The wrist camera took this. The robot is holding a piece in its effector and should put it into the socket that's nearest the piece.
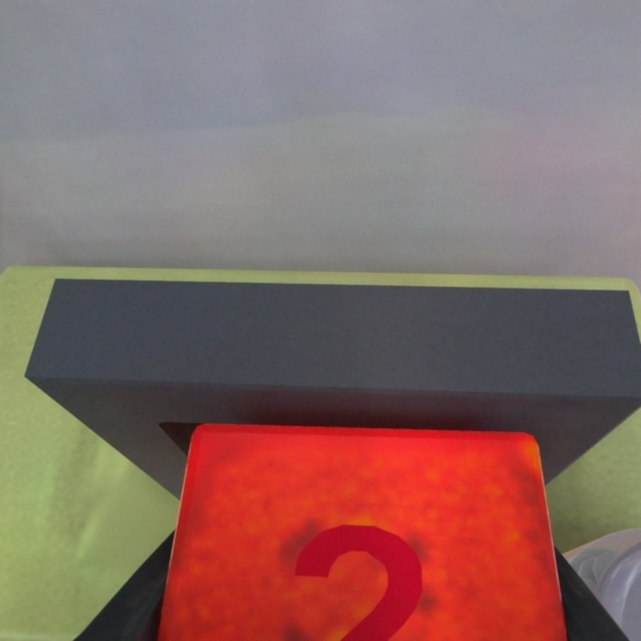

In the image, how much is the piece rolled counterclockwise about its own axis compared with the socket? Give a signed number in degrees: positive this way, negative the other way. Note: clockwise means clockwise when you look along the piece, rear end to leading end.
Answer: 0
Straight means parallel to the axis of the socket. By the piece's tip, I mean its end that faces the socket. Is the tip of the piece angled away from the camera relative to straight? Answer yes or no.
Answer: yes
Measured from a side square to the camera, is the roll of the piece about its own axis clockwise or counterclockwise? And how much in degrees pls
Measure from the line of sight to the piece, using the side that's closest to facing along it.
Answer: 0 degrees
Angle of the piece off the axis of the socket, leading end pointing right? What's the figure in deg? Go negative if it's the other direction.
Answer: -1
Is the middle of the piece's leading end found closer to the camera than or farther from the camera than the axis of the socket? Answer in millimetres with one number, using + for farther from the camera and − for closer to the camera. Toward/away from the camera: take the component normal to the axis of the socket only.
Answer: -22.6
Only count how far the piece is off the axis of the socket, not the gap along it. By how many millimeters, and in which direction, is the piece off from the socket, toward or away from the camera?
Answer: 22.6 mm toward the camera
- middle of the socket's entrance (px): (311, 466)
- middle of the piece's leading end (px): (360, 475)
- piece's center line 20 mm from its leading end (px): (359, 573)
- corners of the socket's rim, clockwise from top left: (155, 421), (452, 433), (422, 498), (216, 488)
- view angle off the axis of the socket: 76 degrees
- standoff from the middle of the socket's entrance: 7.3 mm
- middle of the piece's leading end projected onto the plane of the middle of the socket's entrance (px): (361, 443)
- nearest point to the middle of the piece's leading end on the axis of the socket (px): (309, 494)
